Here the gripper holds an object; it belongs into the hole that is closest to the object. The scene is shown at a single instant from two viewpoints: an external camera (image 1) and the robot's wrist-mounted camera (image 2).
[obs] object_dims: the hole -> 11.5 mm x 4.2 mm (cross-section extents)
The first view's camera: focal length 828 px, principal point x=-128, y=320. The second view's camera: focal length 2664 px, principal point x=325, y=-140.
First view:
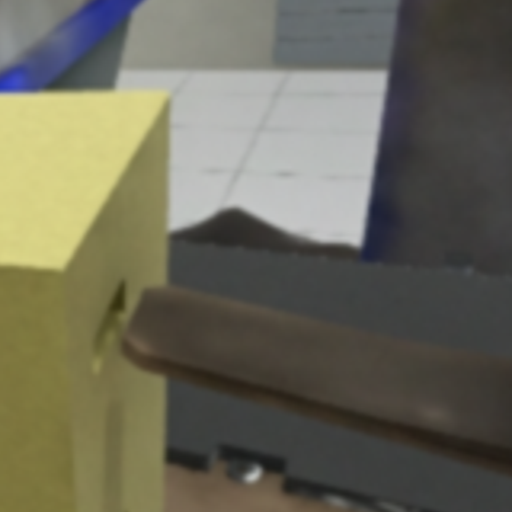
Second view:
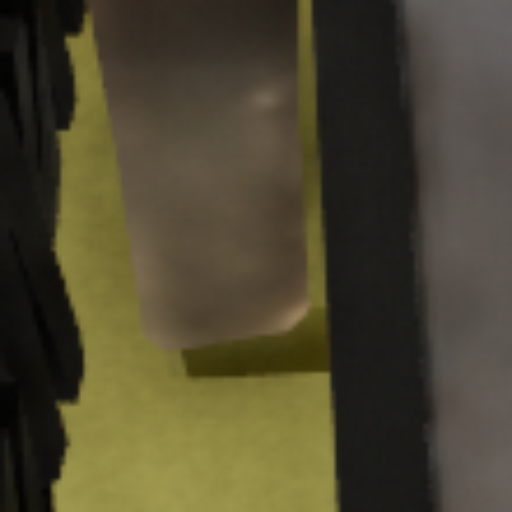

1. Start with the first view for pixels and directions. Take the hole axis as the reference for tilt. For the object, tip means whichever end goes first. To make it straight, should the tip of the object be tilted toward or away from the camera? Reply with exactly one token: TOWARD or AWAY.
AWAY
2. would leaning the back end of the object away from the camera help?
no
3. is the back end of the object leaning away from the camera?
yes
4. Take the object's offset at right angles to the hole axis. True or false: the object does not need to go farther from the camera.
True
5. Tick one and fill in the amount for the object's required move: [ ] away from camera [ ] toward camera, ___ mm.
Toward camera, 2.1 mm
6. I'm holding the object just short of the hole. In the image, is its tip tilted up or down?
Up
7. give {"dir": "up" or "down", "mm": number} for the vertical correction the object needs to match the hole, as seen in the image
{"dir": "down", "mm": 0.7}
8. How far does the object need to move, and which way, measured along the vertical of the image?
0.7 mm toward the bottom
